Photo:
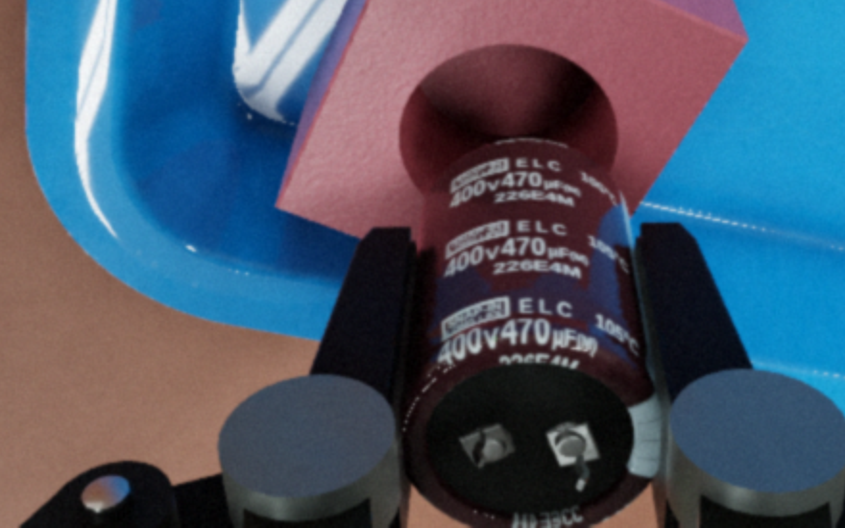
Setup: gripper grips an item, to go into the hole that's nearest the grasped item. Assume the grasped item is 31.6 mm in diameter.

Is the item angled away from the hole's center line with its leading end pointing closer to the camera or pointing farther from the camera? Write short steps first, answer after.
Leading end at (524, 226)
50 mm back along its center line: (531, 468)
If it were straight, that would be at (531, 489)
The difference has a component of 20.3 px closer to the camera
At about 5.99 px/mm, that's 20.3 / 5.99 = 3.4 mm
Its back end leans asin(3.4 / 50) = 4° that way, so its leading end points farther from the camera
Answer: Farther

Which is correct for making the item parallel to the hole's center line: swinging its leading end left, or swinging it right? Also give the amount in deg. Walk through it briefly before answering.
Leading end at (524, 226)
50 mm back along its center line: (531, 468)
If it were straight, that would be at (531, 489)
The difference has a component of 0.3 px right
At about 8.81 px/mm, that's 0.3 / 8.81 = 0.0 mm
Its back end leans asin(0.0 / 50) = 0° that way
Answer: 0°

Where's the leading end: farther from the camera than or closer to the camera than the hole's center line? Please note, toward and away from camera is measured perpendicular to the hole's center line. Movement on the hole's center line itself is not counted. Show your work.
Leading end at (524, 226), hole at (508, 141)
Gap along the axis ≈ 3.6 mm
Pushed straight in, it lands at (523, 212)
Its miss has a component of 71.3 px farther from the camera
Scale that way ≈ 5.44 px/mm
Offset = 71.3 / 5.44 = 13.1 mm
Answer: Farther
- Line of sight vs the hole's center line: 33°
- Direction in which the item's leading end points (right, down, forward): [0.02, -0.48, 0.88]
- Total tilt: 4°
